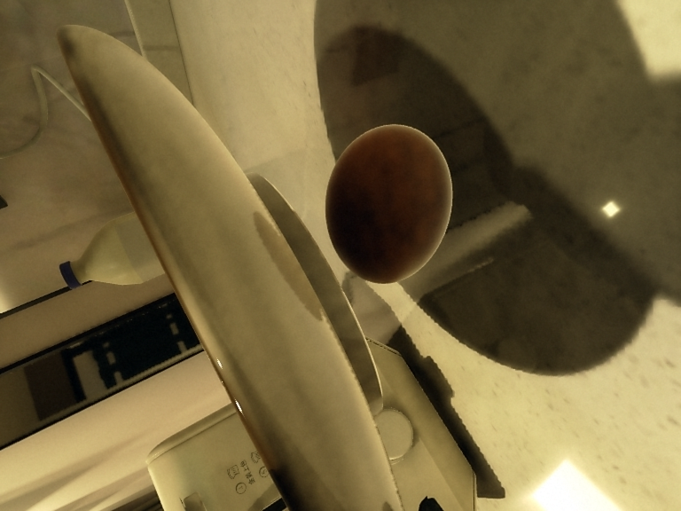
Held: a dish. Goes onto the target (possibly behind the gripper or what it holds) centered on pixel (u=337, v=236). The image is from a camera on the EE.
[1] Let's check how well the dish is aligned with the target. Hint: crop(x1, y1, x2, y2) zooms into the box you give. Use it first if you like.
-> crop(100, 91, 520, 511)
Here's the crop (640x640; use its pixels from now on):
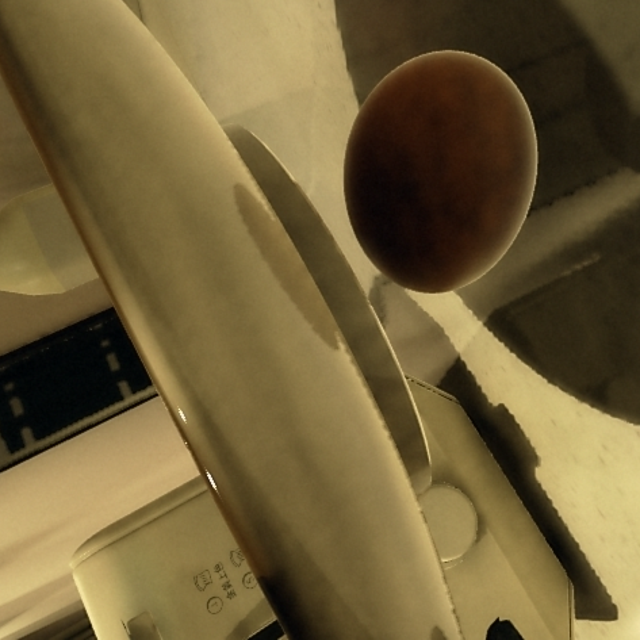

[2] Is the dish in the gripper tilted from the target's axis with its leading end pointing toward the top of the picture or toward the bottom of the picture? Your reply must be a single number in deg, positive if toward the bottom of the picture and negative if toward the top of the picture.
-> -2

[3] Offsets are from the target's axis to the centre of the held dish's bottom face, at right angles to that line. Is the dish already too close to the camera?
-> No

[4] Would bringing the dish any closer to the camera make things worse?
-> No

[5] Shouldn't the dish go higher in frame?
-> Yes

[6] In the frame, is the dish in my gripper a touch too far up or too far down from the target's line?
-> down

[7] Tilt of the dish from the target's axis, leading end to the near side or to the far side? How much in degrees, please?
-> Near side, 1 deg

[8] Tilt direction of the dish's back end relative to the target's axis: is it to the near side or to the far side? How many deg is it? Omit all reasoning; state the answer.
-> Far side, 1 deg
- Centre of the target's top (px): (362, 221)
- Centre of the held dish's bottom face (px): (318, 312)
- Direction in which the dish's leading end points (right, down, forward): [0.85, -0.43, 0.29]
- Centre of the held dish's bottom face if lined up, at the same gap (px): (295, 251)
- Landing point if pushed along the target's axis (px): (383, 281)
